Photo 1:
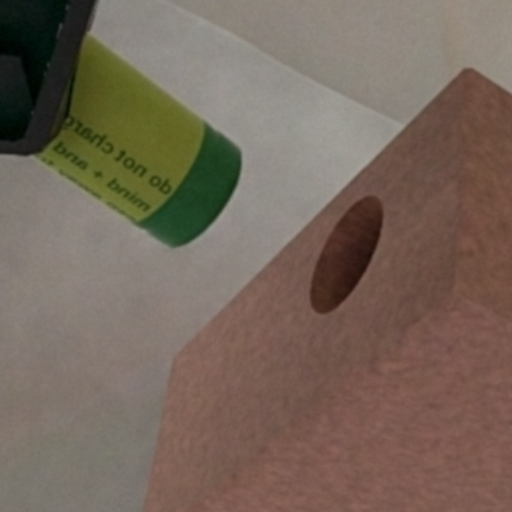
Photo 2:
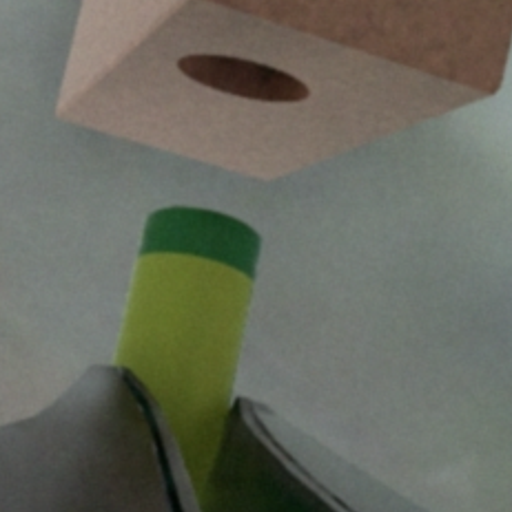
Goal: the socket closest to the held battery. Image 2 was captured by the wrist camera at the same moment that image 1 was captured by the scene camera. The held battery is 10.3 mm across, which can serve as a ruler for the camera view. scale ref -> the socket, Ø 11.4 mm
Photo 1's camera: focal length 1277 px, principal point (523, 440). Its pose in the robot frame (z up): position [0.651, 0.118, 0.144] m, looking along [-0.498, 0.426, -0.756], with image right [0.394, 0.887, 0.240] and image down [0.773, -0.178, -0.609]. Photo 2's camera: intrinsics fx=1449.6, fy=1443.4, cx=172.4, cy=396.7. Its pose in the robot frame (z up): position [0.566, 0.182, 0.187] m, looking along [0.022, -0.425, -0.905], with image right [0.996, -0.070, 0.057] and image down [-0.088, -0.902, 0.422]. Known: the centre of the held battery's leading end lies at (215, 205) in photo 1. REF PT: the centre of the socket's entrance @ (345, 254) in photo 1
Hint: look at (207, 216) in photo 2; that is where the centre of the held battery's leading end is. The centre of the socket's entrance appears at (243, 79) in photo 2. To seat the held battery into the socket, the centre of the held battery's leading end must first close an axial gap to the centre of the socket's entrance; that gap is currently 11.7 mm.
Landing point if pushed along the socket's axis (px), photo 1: (334, 266)
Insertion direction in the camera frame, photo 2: [0.23, -0.97, 0.05]

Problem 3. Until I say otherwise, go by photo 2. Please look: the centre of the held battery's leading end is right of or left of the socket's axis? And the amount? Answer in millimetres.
Left, 0.3 mm
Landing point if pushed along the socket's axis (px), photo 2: (238, 83)

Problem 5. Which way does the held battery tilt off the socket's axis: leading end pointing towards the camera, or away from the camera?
Away

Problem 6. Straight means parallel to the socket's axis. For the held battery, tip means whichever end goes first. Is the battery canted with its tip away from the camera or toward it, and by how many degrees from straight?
Tip away from the camera, 10°
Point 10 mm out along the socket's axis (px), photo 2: (215, 193)
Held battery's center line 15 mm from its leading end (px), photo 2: (171, 384)
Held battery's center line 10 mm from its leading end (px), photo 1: (114, 133)

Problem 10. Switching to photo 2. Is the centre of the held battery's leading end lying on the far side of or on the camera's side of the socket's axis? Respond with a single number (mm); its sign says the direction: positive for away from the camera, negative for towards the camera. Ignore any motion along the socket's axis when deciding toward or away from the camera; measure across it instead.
+1.8

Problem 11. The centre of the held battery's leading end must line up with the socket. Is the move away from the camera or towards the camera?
Towards

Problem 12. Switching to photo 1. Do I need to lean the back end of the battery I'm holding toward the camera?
No.

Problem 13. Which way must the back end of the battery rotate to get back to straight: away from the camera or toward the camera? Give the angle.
Away from the camera, 6°
